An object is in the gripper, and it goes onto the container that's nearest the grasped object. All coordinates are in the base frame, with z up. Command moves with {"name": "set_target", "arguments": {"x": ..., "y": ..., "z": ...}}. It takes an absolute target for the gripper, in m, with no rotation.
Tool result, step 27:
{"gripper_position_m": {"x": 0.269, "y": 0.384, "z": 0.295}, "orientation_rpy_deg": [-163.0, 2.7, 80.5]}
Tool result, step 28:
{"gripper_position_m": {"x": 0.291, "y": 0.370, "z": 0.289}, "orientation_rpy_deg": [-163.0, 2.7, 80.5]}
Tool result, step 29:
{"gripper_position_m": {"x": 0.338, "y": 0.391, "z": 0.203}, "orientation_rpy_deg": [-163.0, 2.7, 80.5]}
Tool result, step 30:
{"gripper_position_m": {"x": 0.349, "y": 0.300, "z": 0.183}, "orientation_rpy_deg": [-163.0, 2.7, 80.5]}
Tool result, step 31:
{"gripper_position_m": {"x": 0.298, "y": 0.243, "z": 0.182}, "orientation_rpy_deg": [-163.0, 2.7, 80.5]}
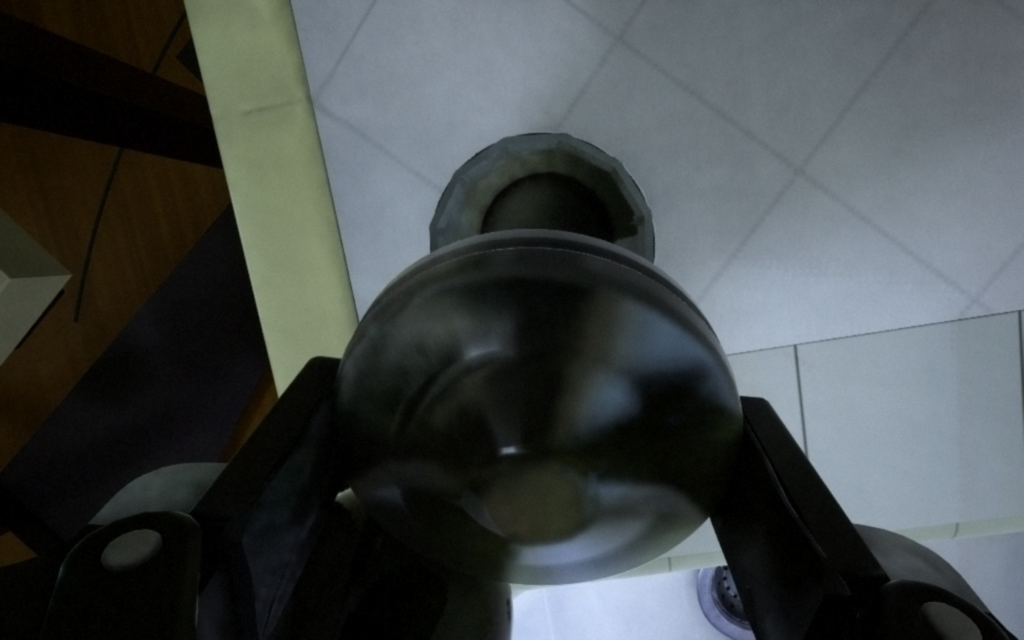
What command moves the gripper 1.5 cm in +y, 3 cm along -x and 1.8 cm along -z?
{"name": "set_target", "arguments": {"x": 0.268, "y": 0.258, "z": 0.164}}
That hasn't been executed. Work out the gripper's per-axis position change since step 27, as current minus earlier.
{"x": 0.029, "y": -0.141, "z": -0.113}
